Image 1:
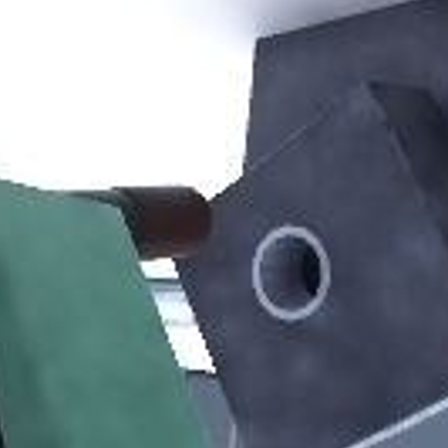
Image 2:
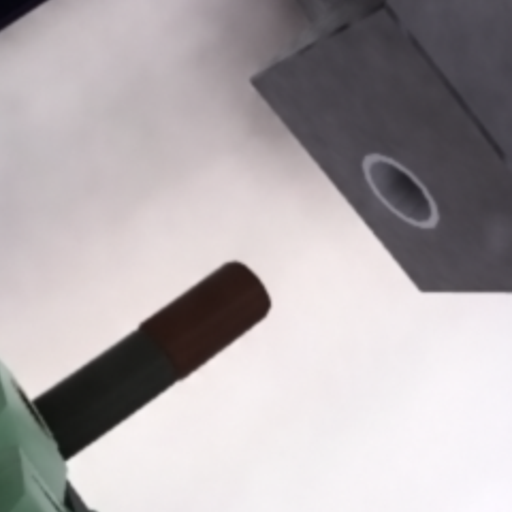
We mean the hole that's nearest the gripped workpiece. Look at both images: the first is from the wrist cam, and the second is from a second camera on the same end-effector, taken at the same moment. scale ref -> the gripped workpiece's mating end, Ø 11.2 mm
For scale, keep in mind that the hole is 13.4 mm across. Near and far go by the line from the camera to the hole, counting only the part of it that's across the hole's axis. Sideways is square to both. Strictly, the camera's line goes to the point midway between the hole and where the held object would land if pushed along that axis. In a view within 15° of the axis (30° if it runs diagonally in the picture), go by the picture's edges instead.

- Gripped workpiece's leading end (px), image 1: (185, 220)
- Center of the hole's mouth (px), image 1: (289, 273)
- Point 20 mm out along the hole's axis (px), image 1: (216, 280)
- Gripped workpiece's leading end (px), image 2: (251, 285)
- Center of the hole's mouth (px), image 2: (399, 191)
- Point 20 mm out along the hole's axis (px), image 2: (318, 275)
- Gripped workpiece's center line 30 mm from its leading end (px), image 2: (104, 392)
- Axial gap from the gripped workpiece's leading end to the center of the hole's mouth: 27.0 mm
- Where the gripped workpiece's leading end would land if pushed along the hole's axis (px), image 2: (361, 178)
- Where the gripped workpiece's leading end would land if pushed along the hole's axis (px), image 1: (287, 217)

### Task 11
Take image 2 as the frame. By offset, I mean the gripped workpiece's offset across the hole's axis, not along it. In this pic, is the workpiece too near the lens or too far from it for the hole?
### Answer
Too far

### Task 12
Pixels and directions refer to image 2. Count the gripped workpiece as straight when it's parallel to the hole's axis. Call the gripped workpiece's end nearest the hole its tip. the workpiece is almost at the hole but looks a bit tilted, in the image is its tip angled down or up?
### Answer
its tip is angled down.

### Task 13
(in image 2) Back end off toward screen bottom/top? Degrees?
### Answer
Toward screen top, 6°

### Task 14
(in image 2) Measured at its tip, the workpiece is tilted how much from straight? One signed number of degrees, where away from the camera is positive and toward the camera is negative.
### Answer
+8°

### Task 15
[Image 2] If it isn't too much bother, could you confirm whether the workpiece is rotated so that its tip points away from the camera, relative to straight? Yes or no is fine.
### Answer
Yes

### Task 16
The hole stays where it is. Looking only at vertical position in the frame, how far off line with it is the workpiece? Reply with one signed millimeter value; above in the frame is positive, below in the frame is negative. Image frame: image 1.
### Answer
+9.6 mm

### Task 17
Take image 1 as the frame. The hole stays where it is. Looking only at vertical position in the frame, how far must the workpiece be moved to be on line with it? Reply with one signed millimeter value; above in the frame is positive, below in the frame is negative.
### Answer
-9.6 mm
